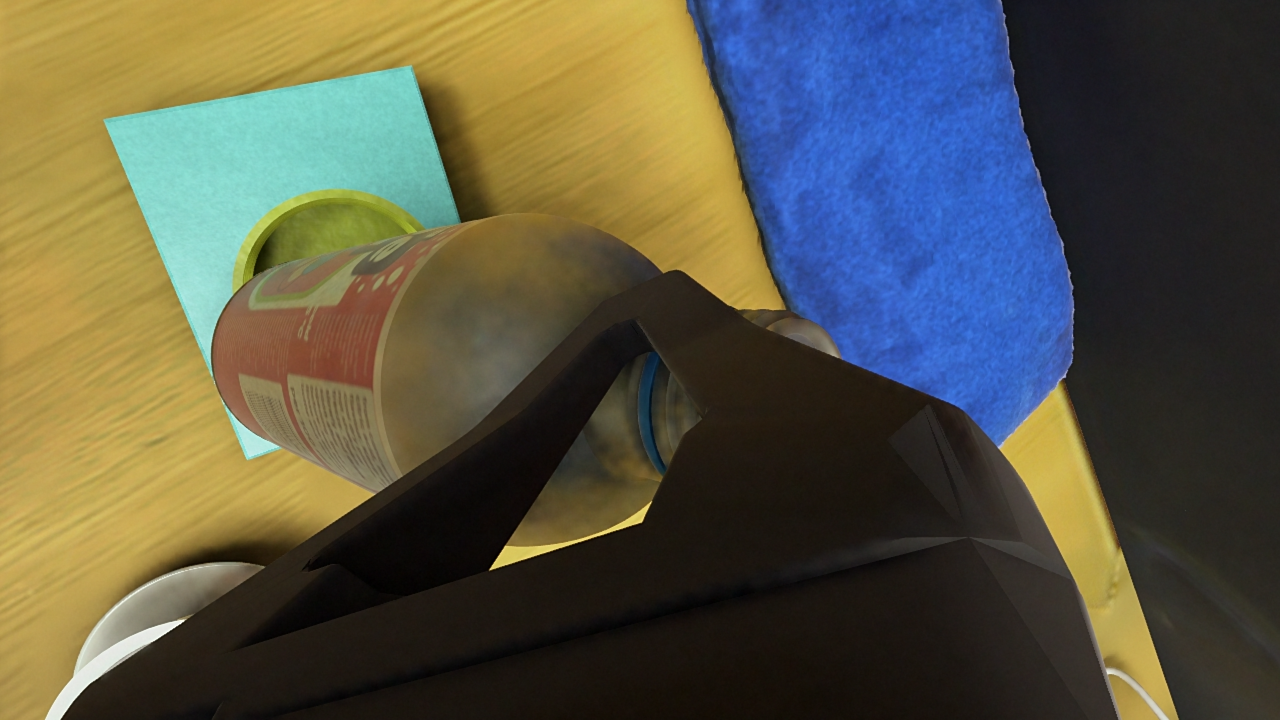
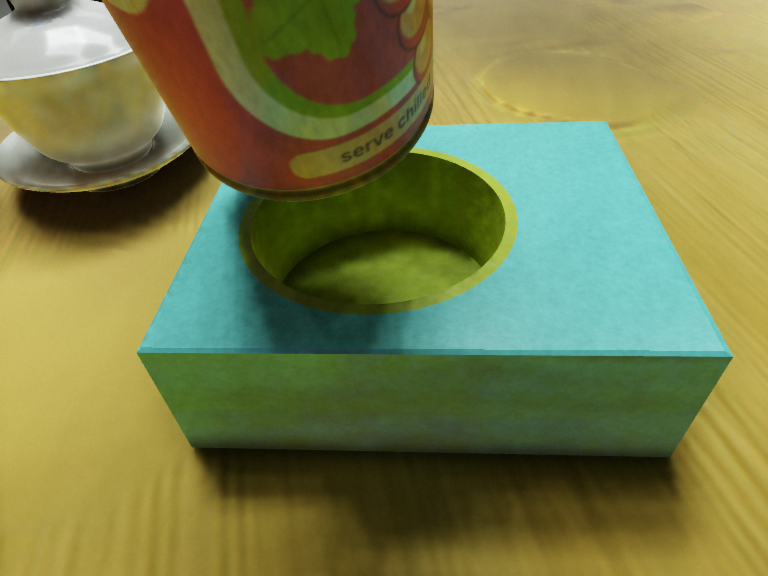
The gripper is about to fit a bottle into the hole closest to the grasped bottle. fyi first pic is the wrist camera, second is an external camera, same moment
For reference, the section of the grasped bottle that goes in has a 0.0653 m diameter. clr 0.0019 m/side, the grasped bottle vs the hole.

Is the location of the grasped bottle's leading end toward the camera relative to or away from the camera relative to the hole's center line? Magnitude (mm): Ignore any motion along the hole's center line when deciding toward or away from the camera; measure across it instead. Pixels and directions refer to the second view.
away, 17.9 mm

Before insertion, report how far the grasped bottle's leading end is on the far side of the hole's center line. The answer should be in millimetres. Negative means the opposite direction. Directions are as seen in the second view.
+17.9

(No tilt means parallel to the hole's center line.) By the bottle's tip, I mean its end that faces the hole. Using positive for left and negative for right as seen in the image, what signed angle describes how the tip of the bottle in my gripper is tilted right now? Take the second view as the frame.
-4.7°

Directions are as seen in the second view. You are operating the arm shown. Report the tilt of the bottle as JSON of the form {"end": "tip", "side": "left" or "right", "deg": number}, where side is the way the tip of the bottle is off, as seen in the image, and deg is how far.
{"end": "tip", "side": "right", "deg": 4.7}

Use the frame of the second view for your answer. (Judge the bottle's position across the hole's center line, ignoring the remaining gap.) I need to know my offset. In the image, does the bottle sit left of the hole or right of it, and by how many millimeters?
Left of it, 14.3 mm

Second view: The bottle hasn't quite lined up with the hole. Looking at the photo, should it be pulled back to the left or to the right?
It should be pulled back to the right.

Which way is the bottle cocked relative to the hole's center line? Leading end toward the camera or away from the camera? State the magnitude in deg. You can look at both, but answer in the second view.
away, 18.6 degrees
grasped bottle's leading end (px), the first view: x=319, y=354
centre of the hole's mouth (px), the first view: x=347, y=291
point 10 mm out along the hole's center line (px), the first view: x=347, y=292
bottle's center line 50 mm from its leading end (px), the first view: x=376, y=361
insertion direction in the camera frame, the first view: [-0.40, -0.13, 0.91]
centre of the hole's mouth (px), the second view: x=377, y=214
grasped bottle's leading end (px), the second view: x=310, y=103
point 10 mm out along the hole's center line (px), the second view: x=374, y=183
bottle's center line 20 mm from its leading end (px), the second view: x=291, y=37
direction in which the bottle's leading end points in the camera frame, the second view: [0.10, 0.46, 0.88]
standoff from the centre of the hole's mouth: 25.3 mm
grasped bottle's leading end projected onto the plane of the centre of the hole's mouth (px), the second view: x=323, y=185
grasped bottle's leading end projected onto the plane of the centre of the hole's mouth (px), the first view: x=321, y=346

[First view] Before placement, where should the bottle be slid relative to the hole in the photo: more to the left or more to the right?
It should be slid more to the right.
